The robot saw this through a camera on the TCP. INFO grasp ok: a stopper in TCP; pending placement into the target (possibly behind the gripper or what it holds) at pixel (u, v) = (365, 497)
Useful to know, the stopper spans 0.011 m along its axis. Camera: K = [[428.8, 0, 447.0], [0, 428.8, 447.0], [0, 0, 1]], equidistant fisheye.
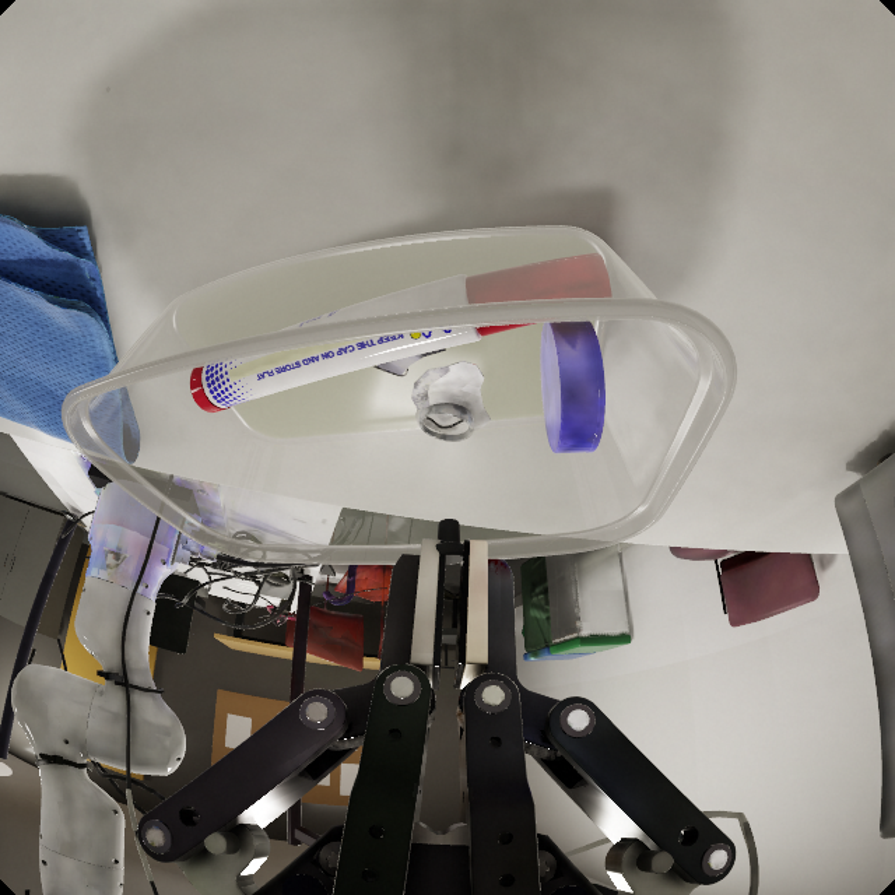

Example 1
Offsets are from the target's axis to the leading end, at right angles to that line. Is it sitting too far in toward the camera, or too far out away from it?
Too far out away from it
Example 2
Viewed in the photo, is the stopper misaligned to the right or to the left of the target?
Right
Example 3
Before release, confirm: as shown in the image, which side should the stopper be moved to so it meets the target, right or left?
Left
